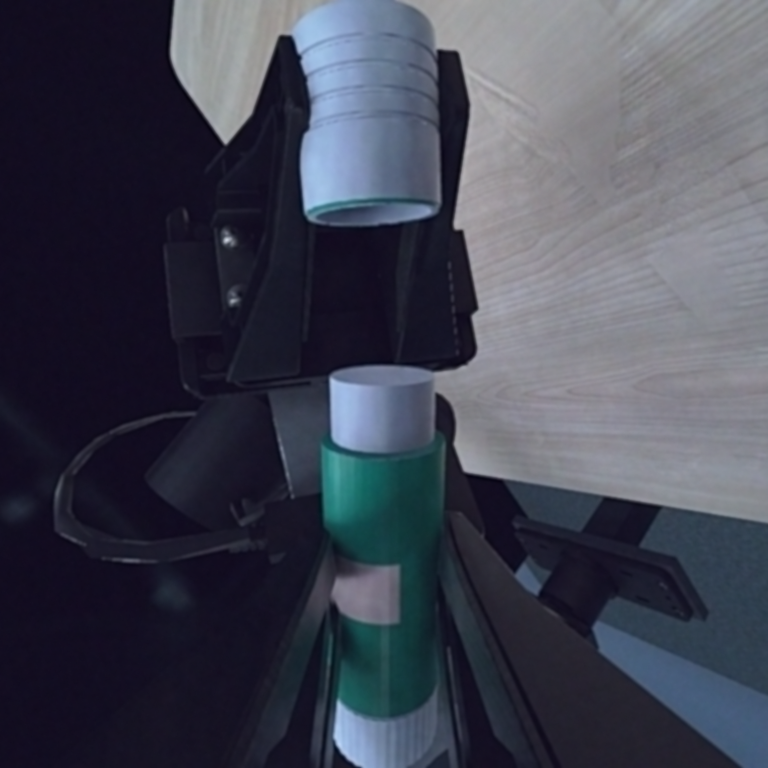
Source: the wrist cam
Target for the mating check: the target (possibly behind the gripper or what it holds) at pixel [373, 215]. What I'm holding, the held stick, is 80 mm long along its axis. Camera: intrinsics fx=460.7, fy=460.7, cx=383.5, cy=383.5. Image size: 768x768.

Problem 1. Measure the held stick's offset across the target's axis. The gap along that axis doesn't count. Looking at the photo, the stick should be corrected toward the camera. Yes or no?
No
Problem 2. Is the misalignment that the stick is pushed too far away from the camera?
No
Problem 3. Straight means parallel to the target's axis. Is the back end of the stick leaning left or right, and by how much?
Left, 3°
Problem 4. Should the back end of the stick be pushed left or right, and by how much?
Right, 3°
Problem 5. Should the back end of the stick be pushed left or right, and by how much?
Right, 3°
